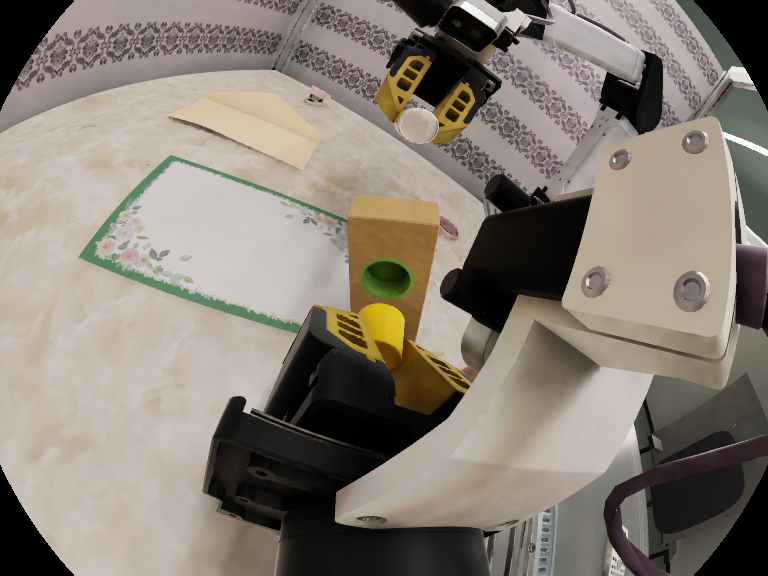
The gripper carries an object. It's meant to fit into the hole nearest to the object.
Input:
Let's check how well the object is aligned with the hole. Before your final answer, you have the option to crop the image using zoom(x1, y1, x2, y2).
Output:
zoom(320, 240, 450, 370)
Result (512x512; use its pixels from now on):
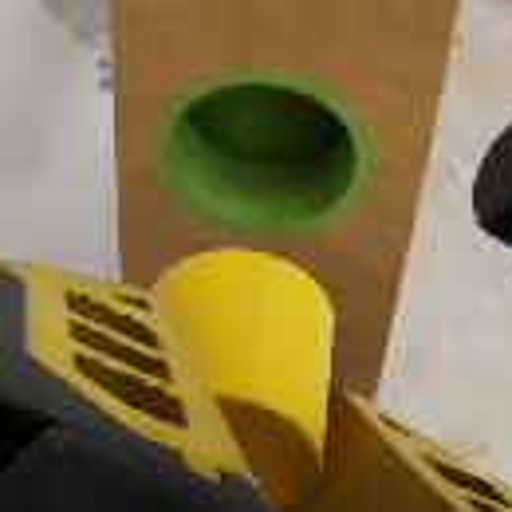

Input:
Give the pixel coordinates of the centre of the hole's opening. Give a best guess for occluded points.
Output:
(261, 158)

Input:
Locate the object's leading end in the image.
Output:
(241, 316)

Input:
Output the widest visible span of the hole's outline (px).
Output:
189 px

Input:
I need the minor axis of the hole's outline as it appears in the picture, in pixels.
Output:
140 px

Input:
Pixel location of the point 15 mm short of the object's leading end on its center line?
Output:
(228, 400)

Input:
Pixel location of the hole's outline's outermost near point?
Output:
(271, 84)

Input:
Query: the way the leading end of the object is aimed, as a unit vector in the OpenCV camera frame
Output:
[0.10, -0.64, 0.77]

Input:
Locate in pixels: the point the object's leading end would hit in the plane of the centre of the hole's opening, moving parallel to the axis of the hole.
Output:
(264, 145)

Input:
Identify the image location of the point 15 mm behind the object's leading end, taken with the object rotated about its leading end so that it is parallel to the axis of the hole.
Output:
(228, 404)

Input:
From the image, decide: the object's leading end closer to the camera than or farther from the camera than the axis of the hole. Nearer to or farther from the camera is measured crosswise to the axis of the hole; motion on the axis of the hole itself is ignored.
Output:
closer

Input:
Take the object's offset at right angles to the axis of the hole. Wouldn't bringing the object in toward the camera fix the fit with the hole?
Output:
No
